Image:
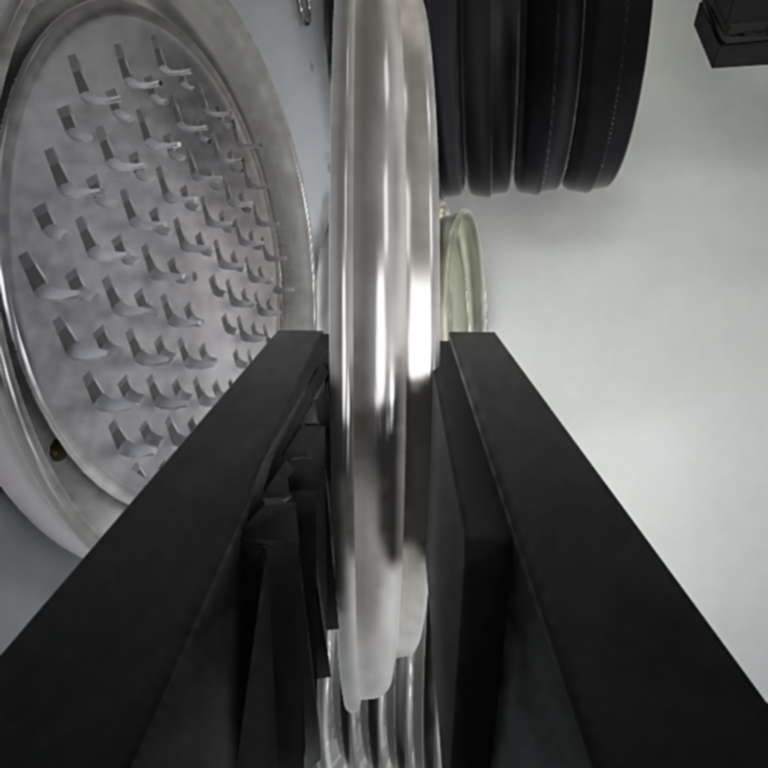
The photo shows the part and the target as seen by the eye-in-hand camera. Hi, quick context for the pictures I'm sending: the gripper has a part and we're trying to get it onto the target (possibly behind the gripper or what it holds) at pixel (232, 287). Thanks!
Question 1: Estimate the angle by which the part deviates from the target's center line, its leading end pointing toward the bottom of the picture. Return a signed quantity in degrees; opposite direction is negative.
-1
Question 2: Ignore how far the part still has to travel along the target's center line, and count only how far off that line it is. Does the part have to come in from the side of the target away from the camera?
No
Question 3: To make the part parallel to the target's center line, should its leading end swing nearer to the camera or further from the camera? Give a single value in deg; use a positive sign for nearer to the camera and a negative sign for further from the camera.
-12
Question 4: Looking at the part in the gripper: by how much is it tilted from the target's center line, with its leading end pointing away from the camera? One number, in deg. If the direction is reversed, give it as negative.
-12
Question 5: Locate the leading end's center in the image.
(352, 337)
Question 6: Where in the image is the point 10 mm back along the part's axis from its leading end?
(395, 337)
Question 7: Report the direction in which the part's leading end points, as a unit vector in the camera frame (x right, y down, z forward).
[-1.00, 0.00, -0.02]
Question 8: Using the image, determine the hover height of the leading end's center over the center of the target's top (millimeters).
33.1
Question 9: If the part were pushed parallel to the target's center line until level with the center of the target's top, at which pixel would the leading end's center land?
(221, 338)
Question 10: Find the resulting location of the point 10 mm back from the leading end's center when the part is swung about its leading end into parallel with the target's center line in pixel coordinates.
(394, 337)
